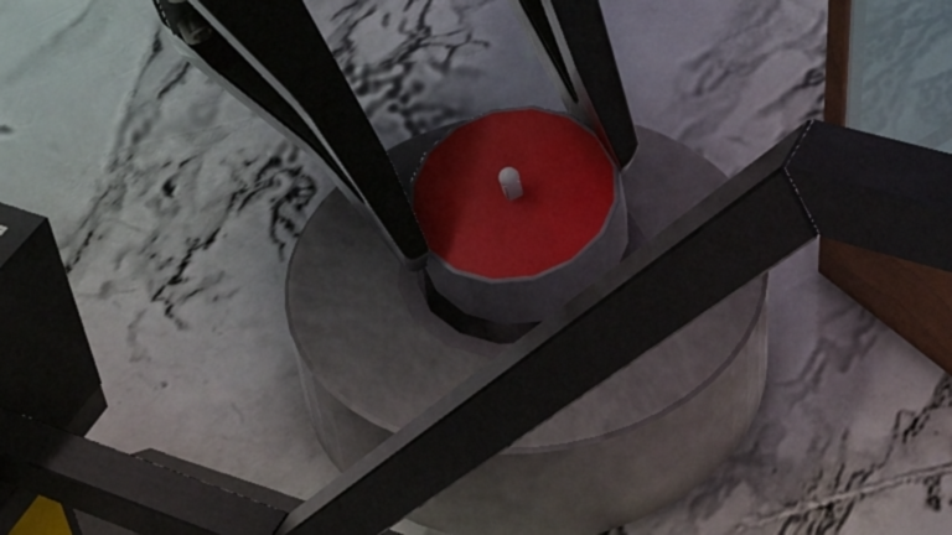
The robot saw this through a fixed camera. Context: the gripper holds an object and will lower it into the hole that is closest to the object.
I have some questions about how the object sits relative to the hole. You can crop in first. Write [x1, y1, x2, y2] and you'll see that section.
[310, 40, 700, 430]
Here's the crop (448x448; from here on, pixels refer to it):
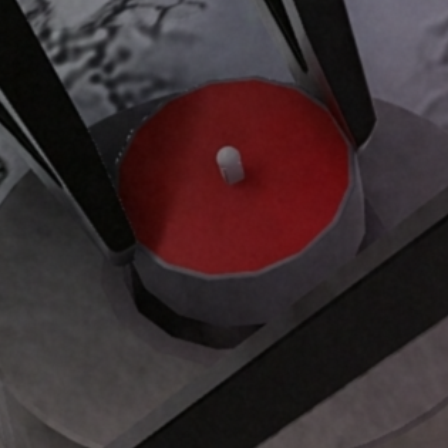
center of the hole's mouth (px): [245, 259]
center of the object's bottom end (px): [245, 224]
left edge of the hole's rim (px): [122, 272]
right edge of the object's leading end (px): [366, 205]
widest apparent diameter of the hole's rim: 244 px
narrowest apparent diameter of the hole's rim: 170 px
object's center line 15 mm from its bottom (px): [231, 171]
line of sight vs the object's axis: 34°
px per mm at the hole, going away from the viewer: 4.3
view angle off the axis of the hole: 45°
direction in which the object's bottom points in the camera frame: [0.16, 0.53, 0.83]
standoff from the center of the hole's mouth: 6.4 mm
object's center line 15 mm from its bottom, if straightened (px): [238, 154]
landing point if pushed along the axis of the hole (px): [248, 252]
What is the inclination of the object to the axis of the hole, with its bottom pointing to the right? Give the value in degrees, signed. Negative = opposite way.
+5
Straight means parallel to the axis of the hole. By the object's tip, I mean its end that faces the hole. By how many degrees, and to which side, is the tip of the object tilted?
5° to the right
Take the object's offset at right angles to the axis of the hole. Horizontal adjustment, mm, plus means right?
-0.6 mm
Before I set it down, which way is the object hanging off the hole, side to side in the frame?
Right
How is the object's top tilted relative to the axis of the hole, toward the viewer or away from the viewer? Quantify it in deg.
12° toward
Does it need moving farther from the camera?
No.
